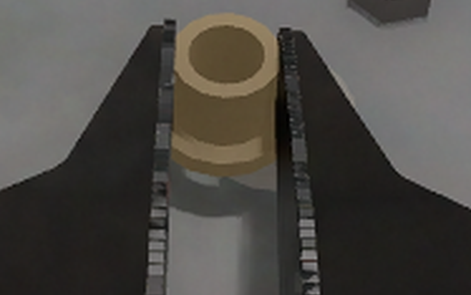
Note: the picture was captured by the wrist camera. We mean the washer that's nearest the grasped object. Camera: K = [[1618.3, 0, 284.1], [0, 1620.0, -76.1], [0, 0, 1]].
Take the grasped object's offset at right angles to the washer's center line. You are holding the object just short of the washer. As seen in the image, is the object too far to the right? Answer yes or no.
No

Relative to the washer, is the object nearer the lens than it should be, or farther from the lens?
Nearer

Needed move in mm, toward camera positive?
-4.0 mm
